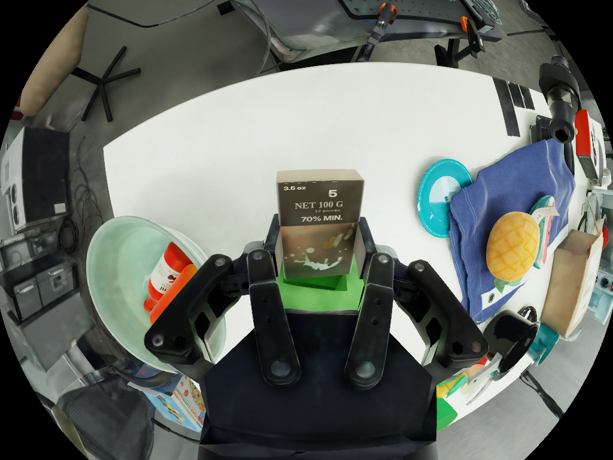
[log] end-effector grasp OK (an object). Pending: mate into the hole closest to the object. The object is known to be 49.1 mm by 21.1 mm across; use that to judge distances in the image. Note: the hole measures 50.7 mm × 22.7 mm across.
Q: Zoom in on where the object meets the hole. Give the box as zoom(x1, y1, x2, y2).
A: zoom(230, 140, 400, 310)
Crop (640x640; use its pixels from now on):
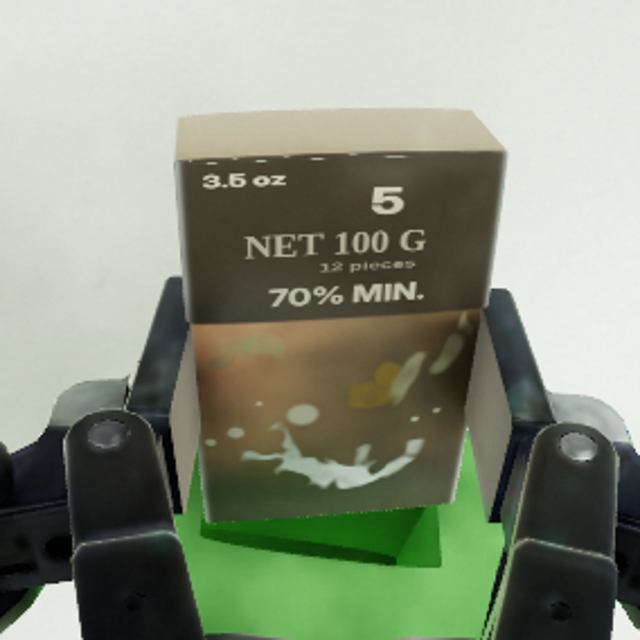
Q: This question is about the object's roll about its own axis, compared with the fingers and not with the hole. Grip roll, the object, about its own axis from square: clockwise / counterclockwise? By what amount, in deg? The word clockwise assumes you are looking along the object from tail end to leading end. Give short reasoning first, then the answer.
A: Across its leading end, its midline runs from (204, 488) to (442, 470)
Square in the fingers, that would run from (204, 476) to (445, 481)
So it's rolled about 8° counterclockwise
So: Counterclockwise, 8 degrees
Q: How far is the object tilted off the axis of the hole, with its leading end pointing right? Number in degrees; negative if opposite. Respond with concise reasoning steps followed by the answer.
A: Leading end at (325, 479)
50 mm back along its center line: (333, 264)
If it were straight, that would be at (394, 299)
The difference has a component of 71.1 px left
At about 6.16 px/mm, that's 71.1 / 6.16 = 11.5 mm
Its tail end leans asin(11.5 / 50) = 13° that way, so its leading end points right
So: 13
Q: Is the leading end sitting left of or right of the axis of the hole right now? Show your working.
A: Leading end at (325, 479), hole at (324, 512)
Gap along the axis ≈ 8.9 mm
Pushed straight in, it lands at (315, 503)
Its miss has a component of 11.2 px left
Scale that way ≈ 4.75 px/mm
Offset = 11.2 / 4.75 = 2.4 mm
So: Left
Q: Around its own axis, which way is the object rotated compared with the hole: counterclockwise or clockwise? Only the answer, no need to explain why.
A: Counterclockwise
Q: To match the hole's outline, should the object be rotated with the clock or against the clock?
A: with
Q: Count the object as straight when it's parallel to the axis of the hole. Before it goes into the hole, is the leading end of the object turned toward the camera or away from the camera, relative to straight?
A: toward
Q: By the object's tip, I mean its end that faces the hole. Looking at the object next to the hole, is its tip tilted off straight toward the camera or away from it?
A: Its tip is tilted off toward the camera.
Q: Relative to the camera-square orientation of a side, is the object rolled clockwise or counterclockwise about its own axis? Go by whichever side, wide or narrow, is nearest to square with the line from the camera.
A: Counterclockwise
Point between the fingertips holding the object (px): (337, 318)
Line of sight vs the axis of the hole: 36 degrees
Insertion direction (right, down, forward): [-0.19, 0.70, 0.69]
